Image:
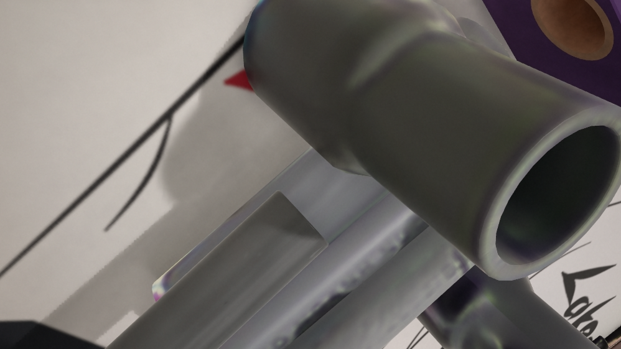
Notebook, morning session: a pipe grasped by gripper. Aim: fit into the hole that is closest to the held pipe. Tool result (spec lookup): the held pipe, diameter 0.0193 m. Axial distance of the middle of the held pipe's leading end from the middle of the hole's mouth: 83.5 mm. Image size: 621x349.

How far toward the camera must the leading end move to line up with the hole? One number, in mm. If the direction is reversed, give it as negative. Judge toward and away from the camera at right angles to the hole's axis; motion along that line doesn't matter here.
3
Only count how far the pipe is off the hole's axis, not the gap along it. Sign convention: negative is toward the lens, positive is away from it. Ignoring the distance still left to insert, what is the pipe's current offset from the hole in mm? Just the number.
3
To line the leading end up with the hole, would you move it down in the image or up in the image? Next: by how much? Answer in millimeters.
7 mm down
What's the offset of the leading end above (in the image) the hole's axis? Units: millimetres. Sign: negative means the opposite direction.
7
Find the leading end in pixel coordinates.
(303, 216)
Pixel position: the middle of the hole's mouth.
(569, 21)
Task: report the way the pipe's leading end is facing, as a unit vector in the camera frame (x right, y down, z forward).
[0.73, -0.68, 0.06]
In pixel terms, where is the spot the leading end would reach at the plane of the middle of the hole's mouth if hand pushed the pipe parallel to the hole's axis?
(545, 6)
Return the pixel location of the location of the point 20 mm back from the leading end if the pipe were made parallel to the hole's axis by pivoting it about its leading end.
(244, 268)
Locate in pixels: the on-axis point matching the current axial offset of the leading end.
(321, 238)
